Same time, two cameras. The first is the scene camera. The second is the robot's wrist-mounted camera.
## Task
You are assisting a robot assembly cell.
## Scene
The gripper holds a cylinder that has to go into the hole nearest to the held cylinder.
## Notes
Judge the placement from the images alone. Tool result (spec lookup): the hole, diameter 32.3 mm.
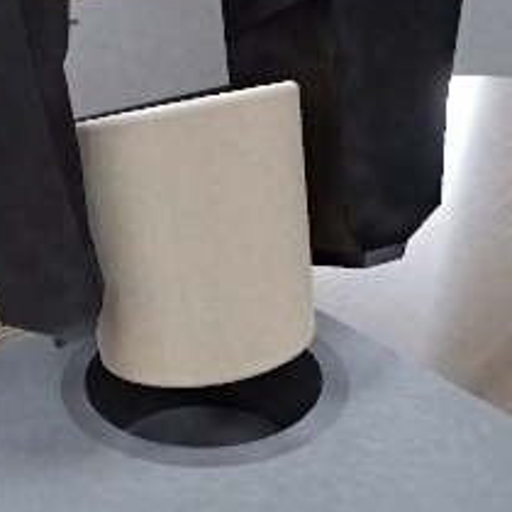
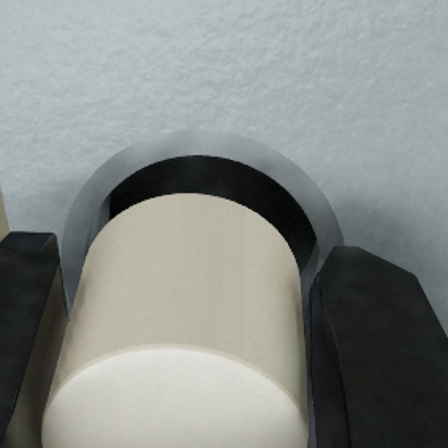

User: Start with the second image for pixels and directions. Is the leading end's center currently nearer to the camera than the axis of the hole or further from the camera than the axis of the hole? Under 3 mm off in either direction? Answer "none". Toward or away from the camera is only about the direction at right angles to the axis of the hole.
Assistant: none
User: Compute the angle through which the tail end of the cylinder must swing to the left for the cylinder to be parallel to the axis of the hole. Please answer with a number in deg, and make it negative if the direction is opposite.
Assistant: 5
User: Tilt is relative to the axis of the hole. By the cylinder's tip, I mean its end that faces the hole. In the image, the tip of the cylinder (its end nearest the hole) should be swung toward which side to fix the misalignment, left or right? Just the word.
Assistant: right
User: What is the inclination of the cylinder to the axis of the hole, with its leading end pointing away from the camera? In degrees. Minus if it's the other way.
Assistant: -9
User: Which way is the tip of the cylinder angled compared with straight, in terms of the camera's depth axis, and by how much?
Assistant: Toward the camera, 9°
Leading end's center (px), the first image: (205, 340)
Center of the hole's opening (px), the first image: (200, 370)
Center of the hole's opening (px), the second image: (200, 270)
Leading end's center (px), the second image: (190, 286)
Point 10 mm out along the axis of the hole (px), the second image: (192, 303)
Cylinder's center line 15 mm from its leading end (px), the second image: (183, 360)
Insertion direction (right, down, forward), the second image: [0.13, -0.47, 0.87]
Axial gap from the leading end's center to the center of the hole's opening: 5 mm
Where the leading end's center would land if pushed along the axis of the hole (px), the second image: (194, 271)
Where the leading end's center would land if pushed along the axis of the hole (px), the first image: (205, 369)
